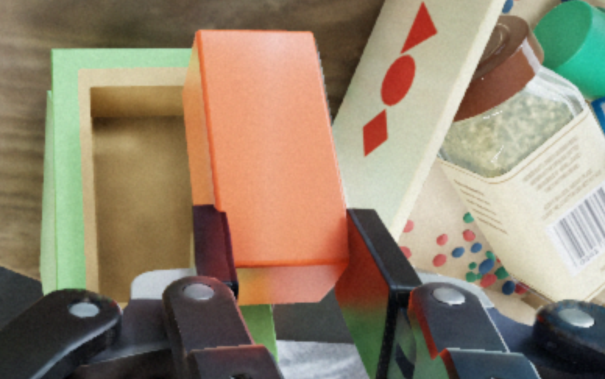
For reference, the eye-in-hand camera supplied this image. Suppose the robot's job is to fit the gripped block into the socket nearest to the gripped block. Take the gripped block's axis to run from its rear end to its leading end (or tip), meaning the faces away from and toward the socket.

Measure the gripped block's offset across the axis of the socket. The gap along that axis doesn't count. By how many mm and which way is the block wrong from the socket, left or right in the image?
23.1 mm right
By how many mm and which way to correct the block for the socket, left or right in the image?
23.1 mm left
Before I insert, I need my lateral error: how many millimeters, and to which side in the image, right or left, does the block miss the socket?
23.1 mm, right
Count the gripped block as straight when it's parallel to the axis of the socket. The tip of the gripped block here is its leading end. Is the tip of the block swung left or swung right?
It's swung left.
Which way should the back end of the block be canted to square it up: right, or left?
It should be canted left.
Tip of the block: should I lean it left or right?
Right.
